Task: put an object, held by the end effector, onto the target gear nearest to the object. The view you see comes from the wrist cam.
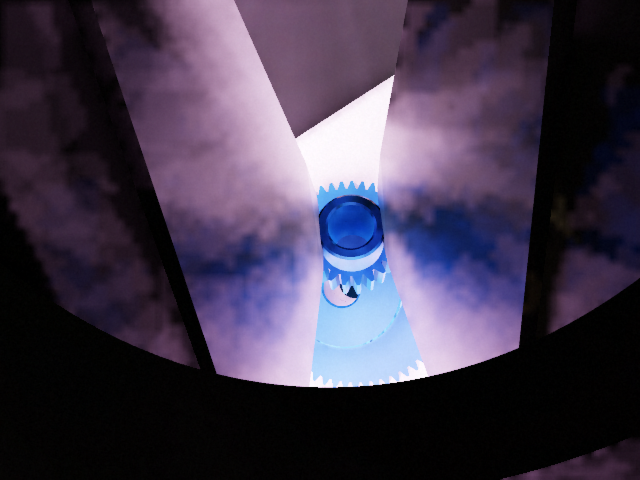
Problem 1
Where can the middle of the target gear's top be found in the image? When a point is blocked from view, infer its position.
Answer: [341, 287]
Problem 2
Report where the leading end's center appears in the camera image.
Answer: [352, 253]
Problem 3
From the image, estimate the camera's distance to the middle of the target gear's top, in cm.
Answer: 12.1 cm
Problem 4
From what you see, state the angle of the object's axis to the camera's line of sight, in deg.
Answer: 17°
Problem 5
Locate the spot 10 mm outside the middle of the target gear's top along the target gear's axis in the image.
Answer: [332, 291]
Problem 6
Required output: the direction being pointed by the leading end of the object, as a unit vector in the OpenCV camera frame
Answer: [0.09, 0.32, 0.94]
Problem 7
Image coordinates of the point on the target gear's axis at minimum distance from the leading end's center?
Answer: [336, 289]
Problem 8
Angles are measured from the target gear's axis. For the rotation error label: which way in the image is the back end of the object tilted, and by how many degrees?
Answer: Right, 9°
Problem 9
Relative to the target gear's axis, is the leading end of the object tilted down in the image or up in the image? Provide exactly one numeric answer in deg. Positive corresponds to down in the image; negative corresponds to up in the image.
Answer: 17
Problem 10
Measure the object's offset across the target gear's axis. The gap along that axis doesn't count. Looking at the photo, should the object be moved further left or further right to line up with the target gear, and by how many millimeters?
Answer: Further left, 4.1 mm
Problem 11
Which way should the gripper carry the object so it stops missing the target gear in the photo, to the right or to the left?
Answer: It should carry it to the left.
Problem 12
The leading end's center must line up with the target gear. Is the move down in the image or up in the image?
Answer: Down
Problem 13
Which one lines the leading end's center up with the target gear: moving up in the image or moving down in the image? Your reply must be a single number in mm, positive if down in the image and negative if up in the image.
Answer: 9.6
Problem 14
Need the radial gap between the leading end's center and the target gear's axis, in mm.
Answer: 10.5 mm
